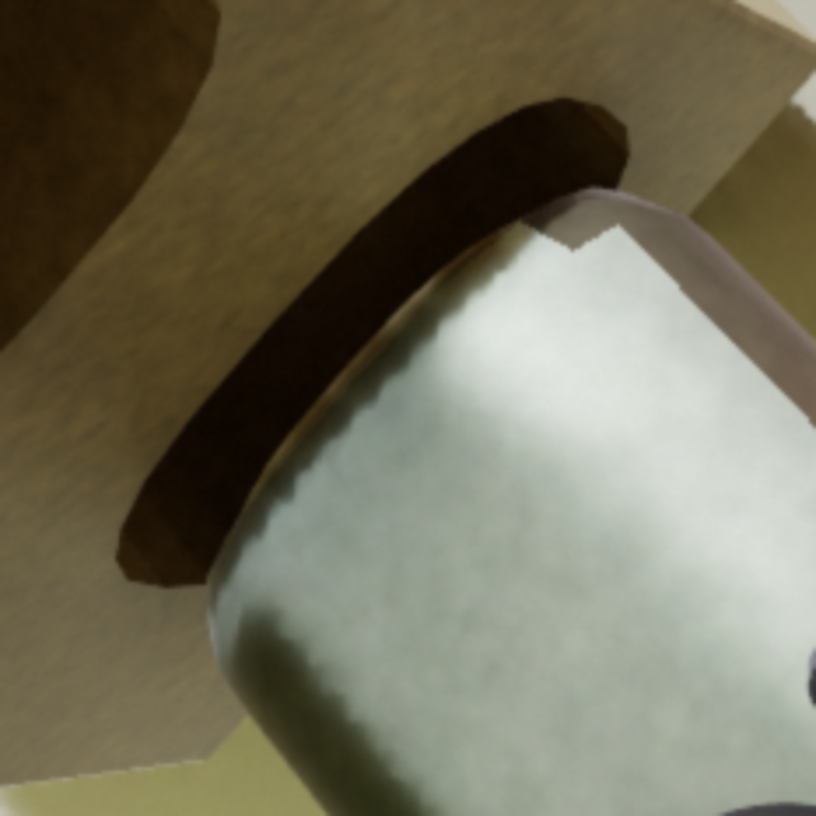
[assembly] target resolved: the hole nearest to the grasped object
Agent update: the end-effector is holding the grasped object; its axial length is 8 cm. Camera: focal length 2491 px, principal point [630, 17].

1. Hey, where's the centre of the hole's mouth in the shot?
[381, 350]
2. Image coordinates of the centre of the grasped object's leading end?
[404, 381]
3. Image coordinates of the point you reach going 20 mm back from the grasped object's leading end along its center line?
[582, 582]
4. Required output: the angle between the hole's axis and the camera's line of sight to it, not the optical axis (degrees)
66
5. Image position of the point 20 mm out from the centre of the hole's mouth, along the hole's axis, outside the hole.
[559, 556]
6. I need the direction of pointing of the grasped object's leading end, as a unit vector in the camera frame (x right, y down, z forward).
[-0.65, -0.63, 0.43]
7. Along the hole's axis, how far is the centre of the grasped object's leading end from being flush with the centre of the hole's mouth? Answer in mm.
1.1 mm
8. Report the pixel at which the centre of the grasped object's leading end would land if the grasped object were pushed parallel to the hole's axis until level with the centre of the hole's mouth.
[395, 370]
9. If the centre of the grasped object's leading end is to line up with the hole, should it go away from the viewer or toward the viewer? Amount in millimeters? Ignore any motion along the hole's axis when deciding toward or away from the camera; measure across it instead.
4.3 mm toward
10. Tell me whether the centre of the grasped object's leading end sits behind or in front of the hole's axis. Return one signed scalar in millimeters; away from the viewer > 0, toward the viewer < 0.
4.3
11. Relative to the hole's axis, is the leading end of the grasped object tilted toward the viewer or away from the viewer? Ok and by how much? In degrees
0°
